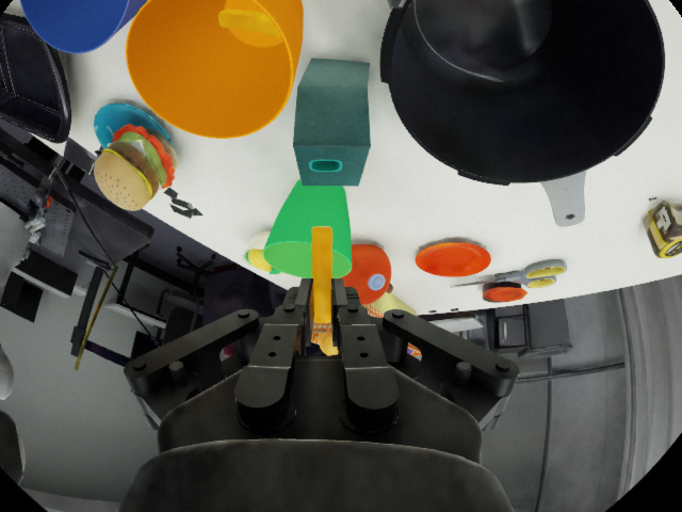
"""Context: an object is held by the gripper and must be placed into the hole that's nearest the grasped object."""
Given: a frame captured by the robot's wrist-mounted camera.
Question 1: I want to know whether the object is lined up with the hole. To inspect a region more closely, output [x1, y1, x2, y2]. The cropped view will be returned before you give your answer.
[190, 110, 410, 330]
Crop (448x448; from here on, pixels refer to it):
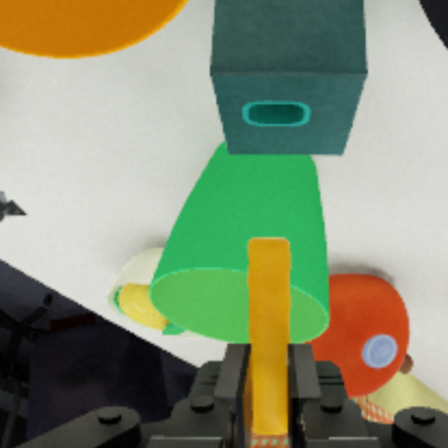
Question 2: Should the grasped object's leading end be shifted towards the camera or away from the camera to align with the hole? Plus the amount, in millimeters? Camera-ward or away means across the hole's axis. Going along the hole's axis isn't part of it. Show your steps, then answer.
Leading end at (268, 238), hole at (276, 114)
Gap along the axis ≈ 34.3 mm
Pushed straight in, it lands at (270, 120)
Its miss has a component of 6.0 px away from the camera
Scale that way ≈ 1.49 px/mm
Offset = 6.0 / 1.49 = 4.0 mm
Final answer: Towards, 4.0 mm
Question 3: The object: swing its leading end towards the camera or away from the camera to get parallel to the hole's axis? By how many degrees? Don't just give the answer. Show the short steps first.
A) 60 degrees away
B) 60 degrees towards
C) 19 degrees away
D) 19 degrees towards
If it were straight, the object would be seen about 77° from end-on
It's seen about 96° from end-on
Its tail end leans 96 - 77 = 19° away from the camera, so its leading end points towards the camera
Final answer: C
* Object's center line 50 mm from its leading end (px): (269, 414)
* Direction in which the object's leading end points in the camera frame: [0.01, -0.98, -0.20]
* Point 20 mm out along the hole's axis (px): (275, 182)
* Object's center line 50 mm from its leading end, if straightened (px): (268, 428)
